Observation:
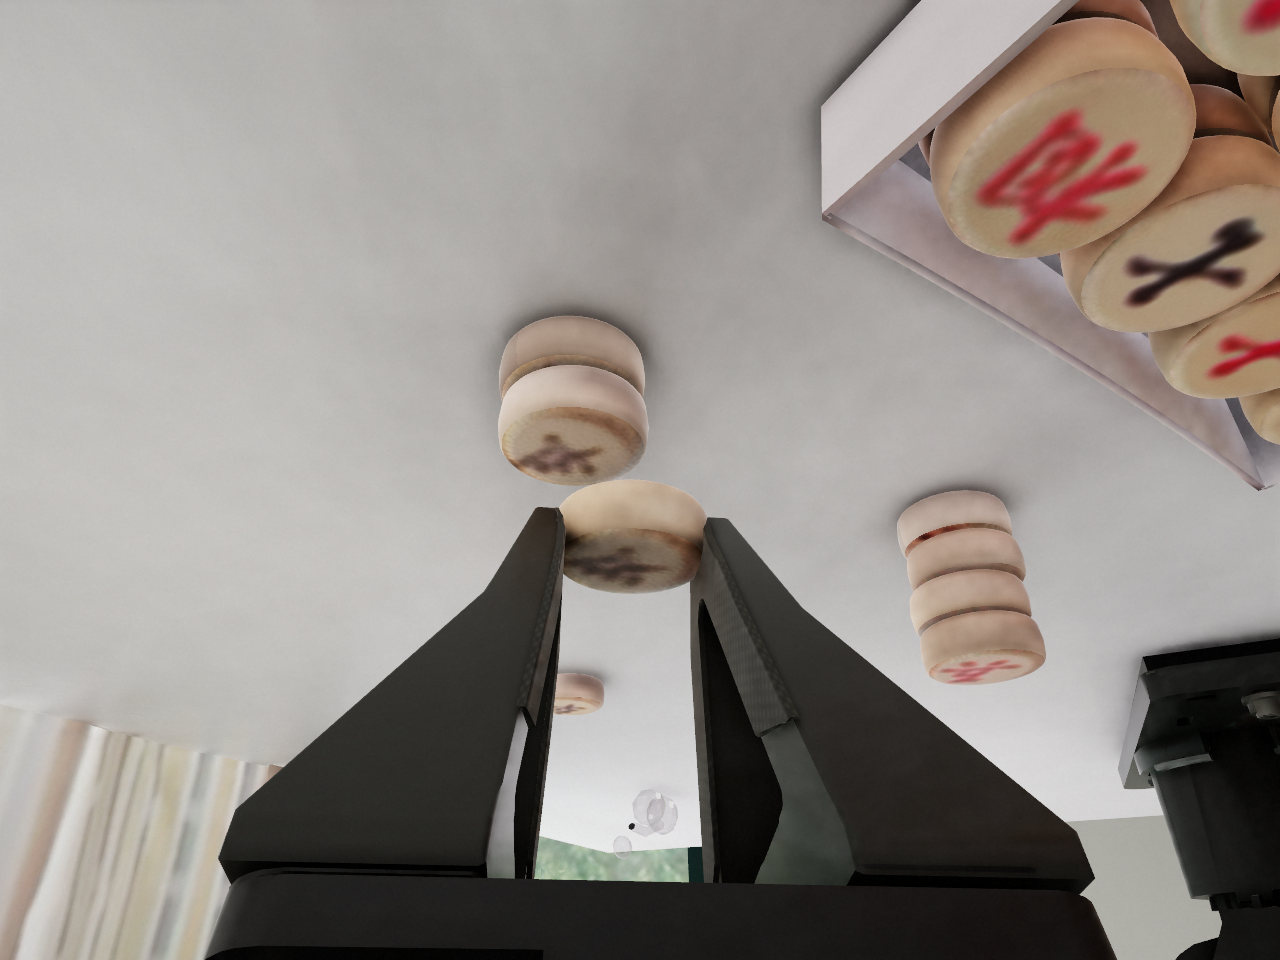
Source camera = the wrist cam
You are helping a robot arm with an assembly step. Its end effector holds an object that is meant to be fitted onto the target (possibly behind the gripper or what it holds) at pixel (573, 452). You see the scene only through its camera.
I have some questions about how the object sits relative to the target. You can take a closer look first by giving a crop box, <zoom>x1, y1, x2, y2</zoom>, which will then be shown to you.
<zoom>450, 210, 900, 660</zoom>
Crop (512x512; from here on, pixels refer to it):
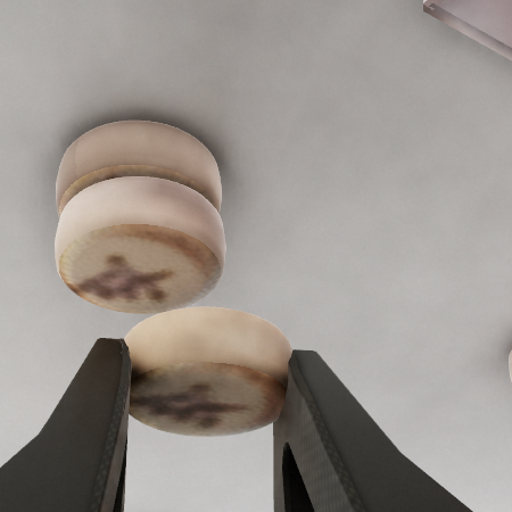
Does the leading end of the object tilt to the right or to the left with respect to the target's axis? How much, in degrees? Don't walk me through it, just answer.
right, 1°
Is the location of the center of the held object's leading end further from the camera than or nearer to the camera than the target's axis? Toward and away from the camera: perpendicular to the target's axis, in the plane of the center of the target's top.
further
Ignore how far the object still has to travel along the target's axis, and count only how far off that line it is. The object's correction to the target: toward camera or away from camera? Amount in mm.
Toward camera, 3.4 mm.
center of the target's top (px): (140, 275)
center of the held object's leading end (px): (206, 346)
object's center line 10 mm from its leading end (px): (205, 405)
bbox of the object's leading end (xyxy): [121, 301, 291, 384]
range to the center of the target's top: 14.3 cm
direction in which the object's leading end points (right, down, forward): [0.01, -0.85, 0.52]
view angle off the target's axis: 57°
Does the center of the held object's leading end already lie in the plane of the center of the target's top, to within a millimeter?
no
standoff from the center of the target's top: 10.5 mm
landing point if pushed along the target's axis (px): (206, 288)
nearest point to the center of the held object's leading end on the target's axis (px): (137, 334)
